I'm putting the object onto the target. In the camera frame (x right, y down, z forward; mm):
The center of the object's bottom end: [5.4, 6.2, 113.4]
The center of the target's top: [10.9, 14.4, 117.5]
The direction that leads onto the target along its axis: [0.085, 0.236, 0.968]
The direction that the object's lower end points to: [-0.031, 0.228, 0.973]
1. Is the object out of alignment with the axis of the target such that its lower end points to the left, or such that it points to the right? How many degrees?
Left, 7 degrees
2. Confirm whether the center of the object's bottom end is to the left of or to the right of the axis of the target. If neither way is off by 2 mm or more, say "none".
Left
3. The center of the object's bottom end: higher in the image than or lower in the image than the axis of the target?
Higher
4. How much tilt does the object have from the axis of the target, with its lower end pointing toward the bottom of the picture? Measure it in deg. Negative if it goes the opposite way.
-1
